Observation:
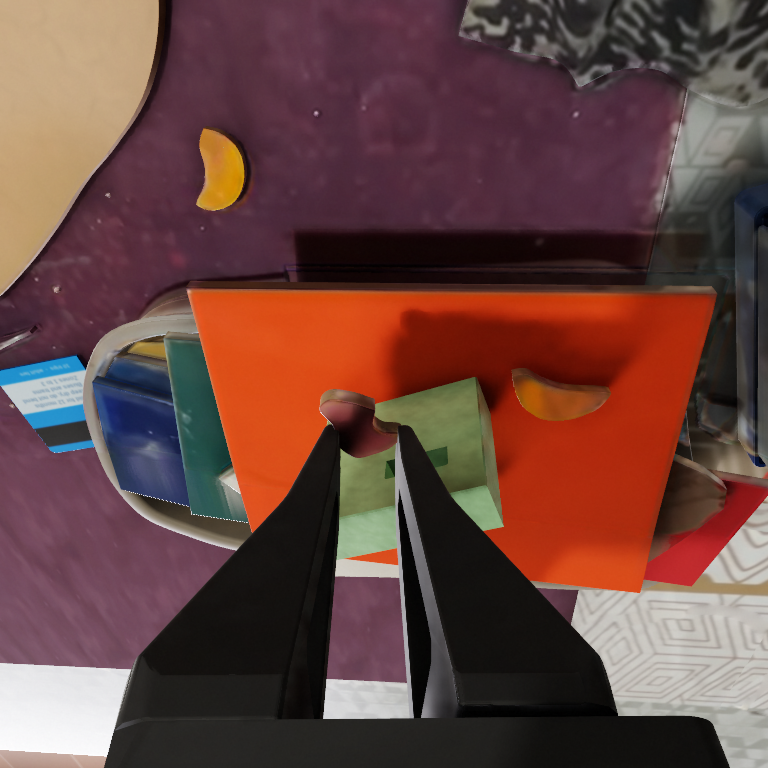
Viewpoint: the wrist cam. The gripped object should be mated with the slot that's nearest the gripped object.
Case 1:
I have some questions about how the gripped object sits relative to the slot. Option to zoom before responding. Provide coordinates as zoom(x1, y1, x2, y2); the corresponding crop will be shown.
zoom(240, 290, 570, 620)
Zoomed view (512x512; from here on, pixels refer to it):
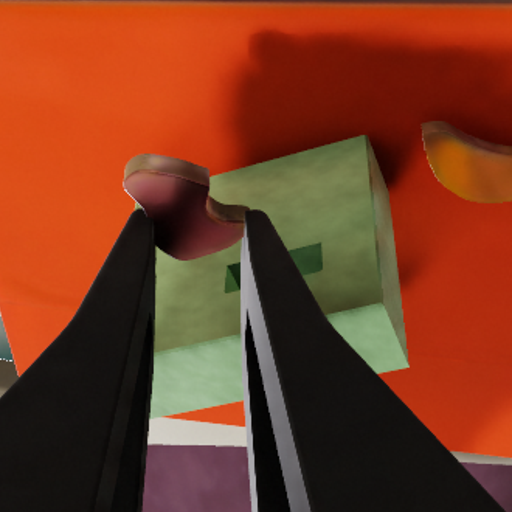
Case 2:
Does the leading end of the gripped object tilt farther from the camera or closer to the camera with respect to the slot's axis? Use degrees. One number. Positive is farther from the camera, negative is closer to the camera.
+7
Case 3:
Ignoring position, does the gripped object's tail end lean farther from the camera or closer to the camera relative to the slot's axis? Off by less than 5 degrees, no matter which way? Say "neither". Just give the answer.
Closer
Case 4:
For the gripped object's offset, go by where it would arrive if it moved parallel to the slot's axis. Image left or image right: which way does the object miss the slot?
Image left
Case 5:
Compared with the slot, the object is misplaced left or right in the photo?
Left
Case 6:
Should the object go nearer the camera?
No
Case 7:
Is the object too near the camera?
Yes
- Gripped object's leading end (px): [216, 244]
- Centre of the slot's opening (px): [273, 268]
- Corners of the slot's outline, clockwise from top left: [226, 265], [321, 242], [322, 270], [223, 294]
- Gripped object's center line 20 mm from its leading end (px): [146, 167]
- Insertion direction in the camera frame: [0.37, 0.76, 0.53]
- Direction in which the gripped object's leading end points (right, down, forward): [0.49, 0.61, 0.63]
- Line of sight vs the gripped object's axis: 47 degrees
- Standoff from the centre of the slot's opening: 21 mm
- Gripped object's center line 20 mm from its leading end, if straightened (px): [164, 145]
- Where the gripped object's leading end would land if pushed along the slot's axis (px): [262, 332]
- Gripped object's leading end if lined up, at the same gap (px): [230, 181]
